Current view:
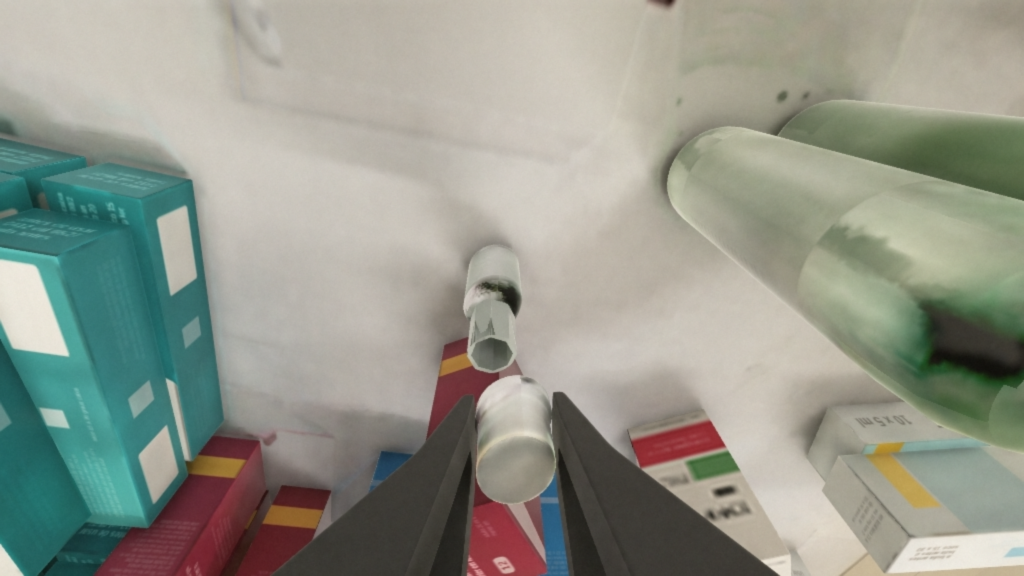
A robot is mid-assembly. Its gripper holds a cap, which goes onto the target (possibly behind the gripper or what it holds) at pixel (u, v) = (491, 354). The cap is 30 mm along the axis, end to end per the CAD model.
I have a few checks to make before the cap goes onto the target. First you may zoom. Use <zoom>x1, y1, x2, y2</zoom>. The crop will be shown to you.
<zoom>380, 286, 670, 576</zoom>
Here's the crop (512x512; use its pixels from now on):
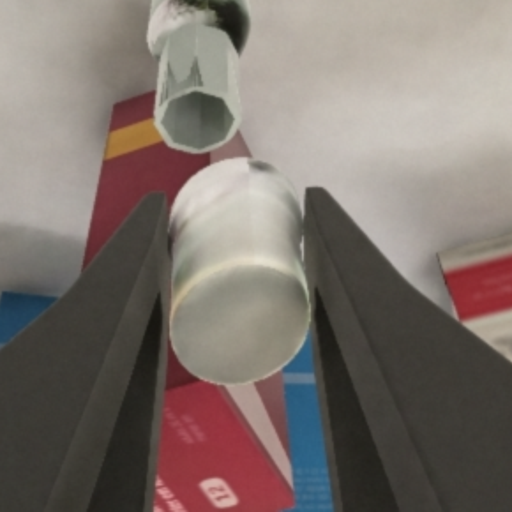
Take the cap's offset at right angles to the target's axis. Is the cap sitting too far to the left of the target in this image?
No
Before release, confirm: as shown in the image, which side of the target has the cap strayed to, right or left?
Right
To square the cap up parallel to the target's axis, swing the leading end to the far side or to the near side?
near side
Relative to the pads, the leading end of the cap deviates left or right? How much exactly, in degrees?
1 degree left
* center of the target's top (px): [197, 120]
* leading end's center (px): [234, 214]
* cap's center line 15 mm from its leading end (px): [236, 264]
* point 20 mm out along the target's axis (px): [195, 192]
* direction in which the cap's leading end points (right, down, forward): [-0.02, -0.19, 0.98]
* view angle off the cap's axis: 28 degrees
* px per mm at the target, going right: 5.1
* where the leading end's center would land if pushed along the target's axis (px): [230, 120]
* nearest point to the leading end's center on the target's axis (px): [195, 215]
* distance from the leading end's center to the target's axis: 7 mm
